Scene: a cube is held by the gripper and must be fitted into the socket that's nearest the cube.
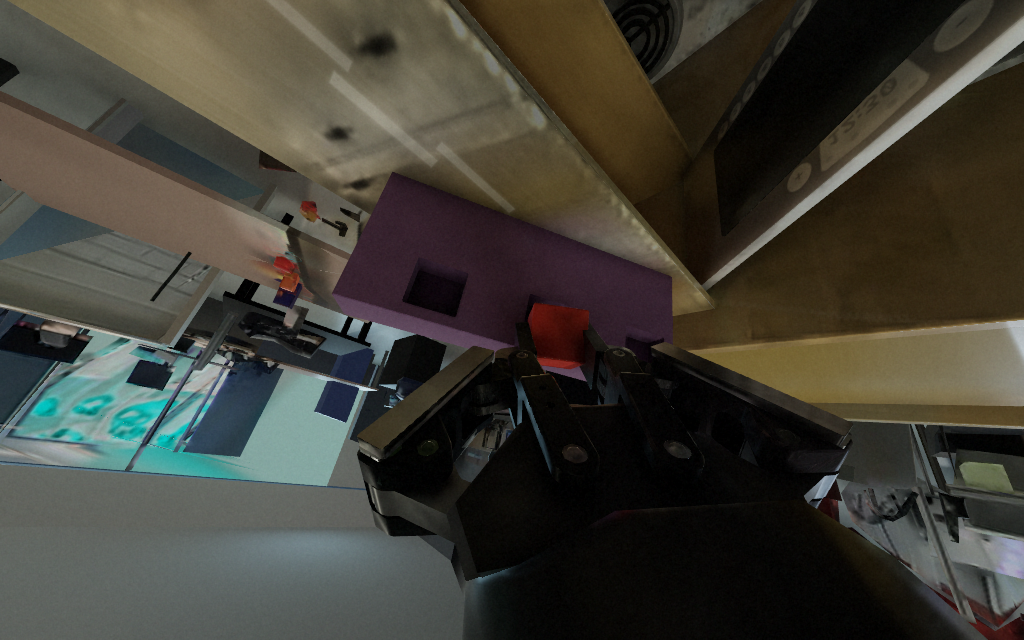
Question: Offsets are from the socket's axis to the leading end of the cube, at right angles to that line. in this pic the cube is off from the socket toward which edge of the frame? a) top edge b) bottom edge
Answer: b
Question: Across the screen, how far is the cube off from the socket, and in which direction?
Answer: 2.9 mm to the left
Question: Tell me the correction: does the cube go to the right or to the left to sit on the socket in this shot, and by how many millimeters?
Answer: To the right, 2.9 millimeters
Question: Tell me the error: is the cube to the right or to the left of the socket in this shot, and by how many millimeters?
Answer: To the left, 2.9 millimeters
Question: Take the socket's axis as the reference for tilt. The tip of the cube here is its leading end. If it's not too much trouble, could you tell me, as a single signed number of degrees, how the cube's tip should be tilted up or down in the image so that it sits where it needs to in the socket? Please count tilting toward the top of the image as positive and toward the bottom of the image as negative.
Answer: -5°
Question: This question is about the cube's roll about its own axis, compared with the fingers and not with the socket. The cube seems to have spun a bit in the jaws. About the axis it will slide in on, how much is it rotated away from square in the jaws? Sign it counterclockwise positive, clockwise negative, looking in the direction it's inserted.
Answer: -9°
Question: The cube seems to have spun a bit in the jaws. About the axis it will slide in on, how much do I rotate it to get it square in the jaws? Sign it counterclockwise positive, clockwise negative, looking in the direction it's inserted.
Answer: 9°
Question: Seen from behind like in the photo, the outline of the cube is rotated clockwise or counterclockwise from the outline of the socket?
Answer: counterclockwise
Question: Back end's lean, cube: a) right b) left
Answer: b
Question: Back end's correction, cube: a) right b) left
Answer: a
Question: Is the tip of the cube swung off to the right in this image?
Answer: Yes.
